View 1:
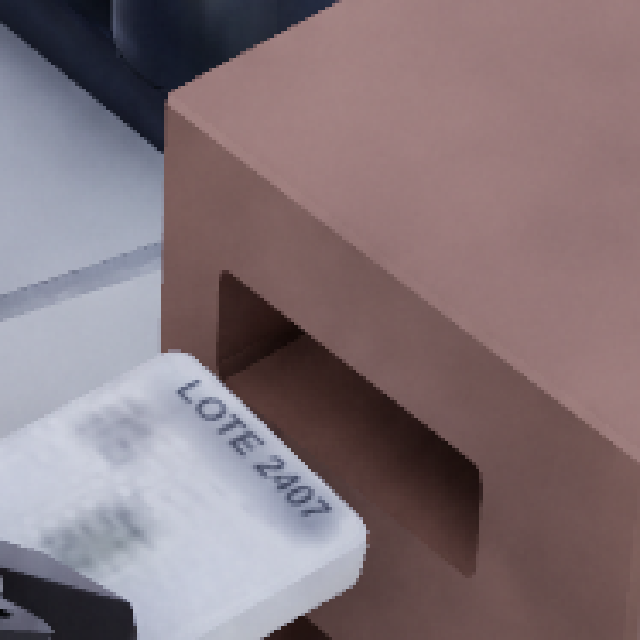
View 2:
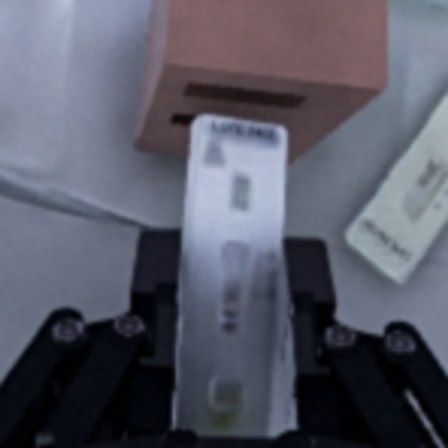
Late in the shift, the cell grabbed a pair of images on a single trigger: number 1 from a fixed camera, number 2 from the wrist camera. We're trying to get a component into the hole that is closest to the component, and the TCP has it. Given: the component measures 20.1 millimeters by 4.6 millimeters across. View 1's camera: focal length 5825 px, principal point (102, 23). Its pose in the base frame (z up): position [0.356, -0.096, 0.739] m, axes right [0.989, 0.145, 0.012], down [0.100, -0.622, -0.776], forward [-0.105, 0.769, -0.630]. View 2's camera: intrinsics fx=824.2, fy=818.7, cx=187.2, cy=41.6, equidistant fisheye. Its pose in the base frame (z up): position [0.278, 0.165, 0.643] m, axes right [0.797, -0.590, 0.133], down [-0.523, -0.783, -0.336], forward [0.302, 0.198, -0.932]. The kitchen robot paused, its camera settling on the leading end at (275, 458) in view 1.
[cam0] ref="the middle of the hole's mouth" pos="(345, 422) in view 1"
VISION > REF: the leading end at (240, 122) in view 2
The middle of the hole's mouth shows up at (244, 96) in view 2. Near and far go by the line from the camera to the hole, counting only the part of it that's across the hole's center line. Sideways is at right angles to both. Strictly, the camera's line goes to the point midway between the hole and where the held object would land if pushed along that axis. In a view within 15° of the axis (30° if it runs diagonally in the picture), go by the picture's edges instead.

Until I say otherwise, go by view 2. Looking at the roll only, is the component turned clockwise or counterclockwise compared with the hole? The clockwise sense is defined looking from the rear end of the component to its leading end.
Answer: Clockwise

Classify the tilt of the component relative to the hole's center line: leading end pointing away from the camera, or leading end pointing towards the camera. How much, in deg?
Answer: Away, 2°

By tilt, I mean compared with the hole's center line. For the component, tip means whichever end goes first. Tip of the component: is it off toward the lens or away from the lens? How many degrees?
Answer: Away from the lens, 2°

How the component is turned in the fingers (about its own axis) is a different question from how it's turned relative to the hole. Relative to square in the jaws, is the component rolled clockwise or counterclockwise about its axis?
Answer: Clockwise

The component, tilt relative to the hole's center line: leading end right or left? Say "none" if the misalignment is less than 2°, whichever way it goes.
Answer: none

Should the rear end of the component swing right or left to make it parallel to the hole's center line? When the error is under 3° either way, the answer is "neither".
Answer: neither

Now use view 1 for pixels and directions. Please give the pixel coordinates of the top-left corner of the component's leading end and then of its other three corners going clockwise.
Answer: (181, 339), (381, 532), (369, 579), (172, 386)

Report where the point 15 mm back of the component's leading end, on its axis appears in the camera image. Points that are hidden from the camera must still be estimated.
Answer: (99, 555)

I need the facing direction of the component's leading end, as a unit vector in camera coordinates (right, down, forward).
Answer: [0.76, -0.37, 0.53]

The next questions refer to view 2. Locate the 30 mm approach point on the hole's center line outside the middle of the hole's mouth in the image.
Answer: (234, 235)

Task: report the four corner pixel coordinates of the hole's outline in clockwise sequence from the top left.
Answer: (188, 81), (308, 96), (296, 108), (181, 95)

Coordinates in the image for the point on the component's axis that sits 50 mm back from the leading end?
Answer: (224, 360)

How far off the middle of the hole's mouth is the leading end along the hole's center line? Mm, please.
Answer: 6 mm

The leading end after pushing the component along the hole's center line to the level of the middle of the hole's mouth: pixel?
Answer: (242, 95)

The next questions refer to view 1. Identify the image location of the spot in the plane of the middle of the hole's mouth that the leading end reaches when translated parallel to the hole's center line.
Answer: (341, 419)
